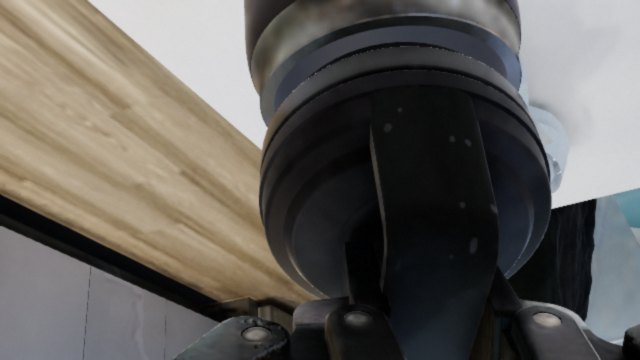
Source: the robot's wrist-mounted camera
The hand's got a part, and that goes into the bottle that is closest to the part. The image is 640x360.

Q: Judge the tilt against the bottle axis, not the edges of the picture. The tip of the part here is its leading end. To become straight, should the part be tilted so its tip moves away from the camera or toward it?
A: It should be tilted so its tip moves toward the camera.
